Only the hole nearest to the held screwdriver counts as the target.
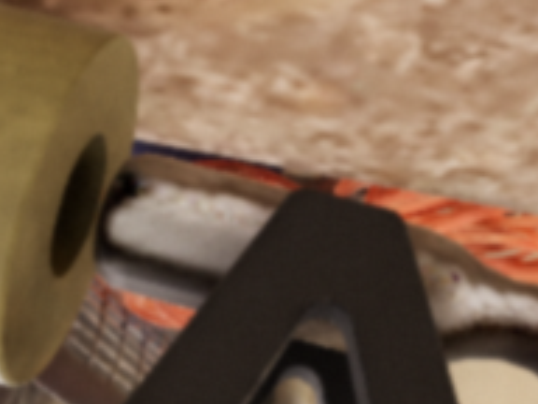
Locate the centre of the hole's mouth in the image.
(80, 204)

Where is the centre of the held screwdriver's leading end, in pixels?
(103, 210)

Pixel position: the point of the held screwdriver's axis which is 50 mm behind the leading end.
(475, 308)

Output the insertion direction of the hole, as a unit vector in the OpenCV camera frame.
[-0.97, -0.22, 0.10]

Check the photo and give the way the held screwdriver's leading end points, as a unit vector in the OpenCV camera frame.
[-0.97, -0.23, 0.08]

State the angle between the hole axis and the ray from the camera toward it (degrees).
76 deg

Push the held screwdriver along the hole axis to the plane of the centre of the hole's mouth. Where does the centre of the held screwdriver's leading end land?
(77, 203)

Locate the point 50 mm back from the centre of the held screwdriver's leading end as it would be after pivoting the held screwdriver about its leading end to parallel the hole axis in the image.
(477, 309)
